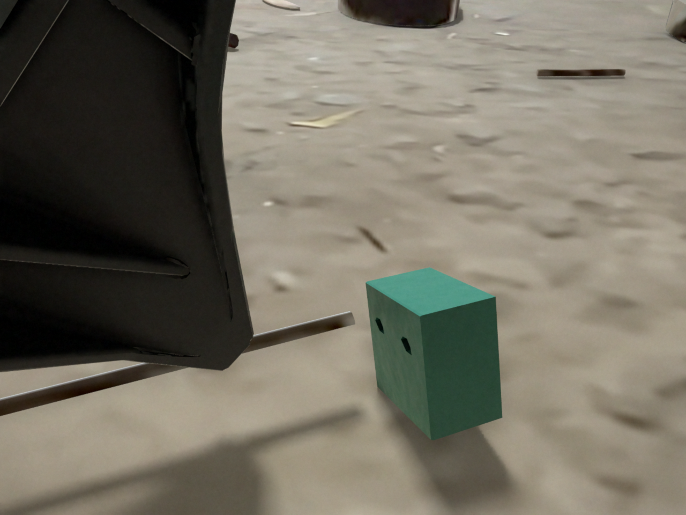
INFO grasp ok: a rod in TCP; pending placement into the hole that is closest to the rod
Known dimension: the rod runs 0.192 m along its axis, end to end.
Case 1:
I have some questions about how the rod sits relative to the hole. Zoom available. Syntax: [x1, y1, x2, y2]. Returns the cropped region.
[220, 220, 410, 410]
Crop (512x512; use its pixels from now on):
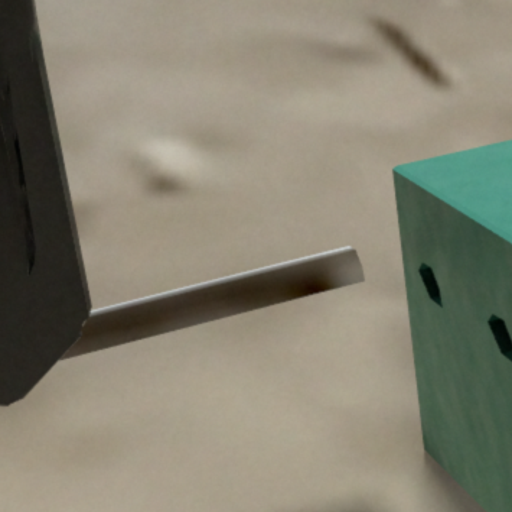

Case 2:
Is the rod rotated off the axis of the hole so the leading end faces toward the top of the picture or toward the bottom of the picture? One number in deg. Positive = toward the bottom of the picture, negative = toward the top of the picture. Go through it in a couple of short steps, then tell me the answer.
Leading end at (356, 263)
20 mm back along its center line: (159, 313)
If it were straight, that would be at (159, 311)
The difference has a component of 1.3 px toward the bottom of the picture
At about 10.74 px/mm, that's 1.3 / 10.74 = 0.1 mm
Its back end leans asin(0.1 / 20) = 0° that way
Answer: 0

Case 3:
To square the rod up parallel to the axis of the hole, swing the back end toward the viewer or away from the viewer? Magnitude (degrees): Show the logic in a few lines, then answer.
Leading end at (356, 263)
20 mm back along its center line: (159, 313)
If it were straight, that would be at (159, 311)
The difference has a component of 0.4 px away from the viewer
At about 1.97 px/mm, that's 0.4 / 1.97 = 0.2 mm
Its back end leans asin(0.2 / 20) = 1° that way, so its leading end points toward the viewer
Answer: toward, 1°

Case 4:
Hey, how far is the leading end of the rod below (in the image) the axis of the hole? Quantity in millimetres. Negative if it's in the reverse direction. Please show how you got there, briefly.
Leading end at (356, 263), hole at (429, 282)
Gap along the axis ≈ 5.5 mm
Pushed straight in, it lands at (408, 250)
Its miss has a component of 35.6 px toward the top of the picture
Scale that way ≈ 10.35 px/mm
Offset = 35.6 / 10.35 = 3.4 mm
Answer: -3.4

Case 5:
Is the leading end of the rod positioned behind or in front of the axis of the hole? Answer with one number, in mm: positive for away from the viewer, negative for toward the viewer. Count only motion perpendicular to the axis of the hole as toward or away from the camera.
3.7

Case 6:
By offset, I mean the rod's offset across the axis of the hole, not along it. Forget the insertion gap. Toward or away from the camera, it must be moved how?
Toward the camera
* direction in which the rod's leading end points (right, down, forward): [0.93, -0.20, 0.30]
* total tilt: 1°
